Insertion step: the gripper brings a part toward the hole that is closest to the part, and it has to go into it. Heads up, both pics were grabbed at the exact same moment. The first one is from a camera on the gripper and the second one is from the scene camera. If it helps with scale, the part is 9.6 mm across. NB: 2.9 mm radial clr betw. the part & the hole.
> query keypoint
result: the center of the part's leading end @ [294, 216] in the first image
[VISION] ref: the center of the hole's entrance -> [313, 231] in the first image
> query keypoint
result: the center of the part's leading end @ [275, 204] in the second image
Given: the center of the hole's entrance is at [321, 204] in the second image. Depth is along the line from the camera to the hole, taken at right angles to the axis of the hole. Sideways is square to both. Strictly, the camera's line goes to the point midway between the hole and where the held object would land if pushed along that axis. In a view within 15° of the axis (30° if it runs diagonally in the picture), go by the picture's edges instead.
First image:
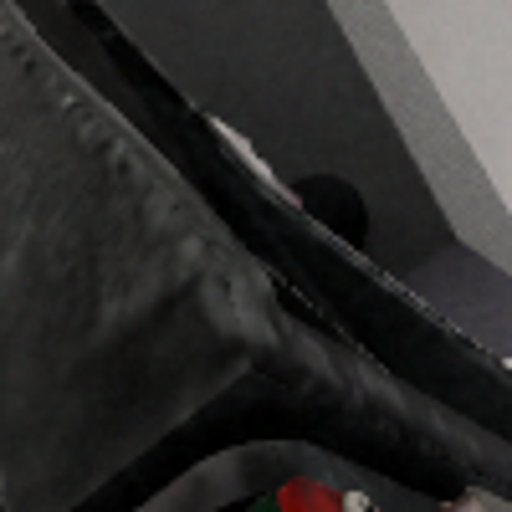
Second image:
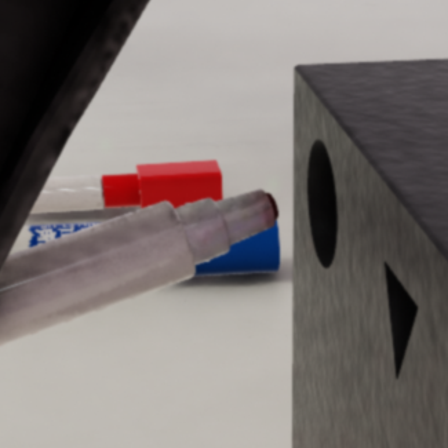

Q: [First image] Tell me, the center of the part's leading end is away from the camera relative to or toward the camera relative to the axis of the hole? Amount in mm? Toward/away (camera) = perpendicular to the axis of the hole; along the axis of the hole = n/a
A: Toward, 0.4 mm

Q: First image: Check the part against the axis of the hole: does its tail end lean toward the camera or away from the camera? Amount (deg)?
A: Away, 15°

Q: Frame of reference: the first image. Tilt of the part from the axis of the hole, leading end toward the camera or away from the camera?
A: Toward

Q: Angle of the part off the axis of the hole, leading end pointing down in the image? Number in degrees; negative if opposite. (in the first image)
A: 1
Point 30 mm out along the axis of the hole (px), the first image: [178, 152]
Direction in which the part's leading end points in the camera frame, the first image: [0.69, 0.44, 0.57]
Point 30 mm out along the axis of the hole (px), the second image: [77, 219]
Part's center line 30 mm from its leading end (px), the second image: [45, 286]
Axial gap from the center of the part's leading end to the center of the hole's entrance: 5.8 mm
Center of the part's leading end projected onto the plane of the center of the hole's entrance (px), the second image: [320, 202]
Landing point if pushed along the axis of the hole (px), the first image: [317, 229]
